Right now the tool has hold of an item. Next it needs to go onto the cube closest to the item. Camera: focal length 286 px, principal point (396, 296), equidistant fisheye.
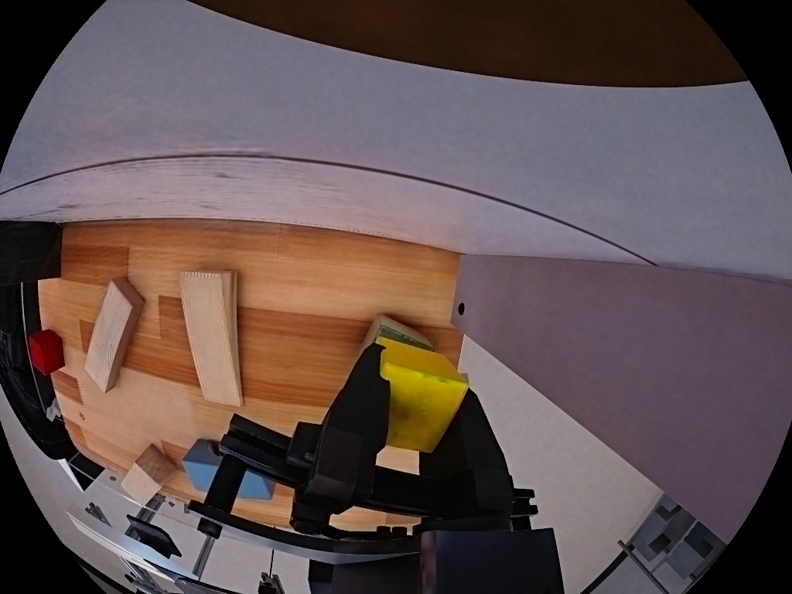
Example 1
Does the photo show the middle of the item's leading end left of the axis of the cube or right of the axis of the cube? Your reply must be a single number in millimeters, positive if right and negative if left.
-0.3
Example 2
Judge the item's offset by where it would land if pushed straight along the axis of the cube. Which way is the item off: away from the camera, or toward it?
toward
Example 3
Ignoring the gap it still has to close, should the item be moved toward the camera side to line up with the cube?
No
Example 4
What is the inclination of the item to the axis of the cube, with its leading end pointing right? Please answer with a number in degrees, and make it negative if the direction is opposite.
0
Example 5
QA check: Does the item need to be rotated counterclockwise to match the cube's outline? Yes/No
No
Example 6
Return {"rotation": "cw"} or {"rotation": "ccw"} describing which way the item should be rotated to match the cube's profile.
{"rotation": "cw"}
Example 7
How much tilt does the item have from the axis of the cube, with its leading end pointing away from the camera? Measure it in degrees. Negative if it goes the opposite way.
0
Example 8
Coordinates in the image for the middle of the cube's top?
(396, 363)
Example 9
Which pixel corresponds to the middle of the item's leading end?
(400, 377)
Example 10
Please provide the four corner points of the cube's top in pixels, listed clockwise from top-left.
(381, 324), (436, 349), (409, 398), (355, 377)
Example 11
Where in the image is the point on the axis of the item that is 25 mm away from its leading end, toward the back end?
(411, 409)
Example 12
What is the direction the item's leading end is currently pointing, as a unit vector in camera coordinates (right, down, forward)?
[-0.13, -0.15, 0.98]
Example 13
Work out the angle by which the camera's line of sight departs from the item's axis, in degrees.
26 degrees
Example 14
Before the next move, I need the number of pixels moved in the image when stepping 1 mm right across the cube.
2.1
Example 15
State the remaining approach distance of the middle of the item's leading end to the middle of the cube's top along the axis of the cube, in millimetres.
24.1 mm
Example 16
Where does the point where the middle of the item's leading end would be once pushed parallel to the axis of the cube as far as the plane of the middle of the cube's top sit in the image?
(393, 356)
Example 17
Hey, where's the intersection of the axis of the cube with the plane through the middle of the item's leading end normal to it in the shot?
(403, 385)
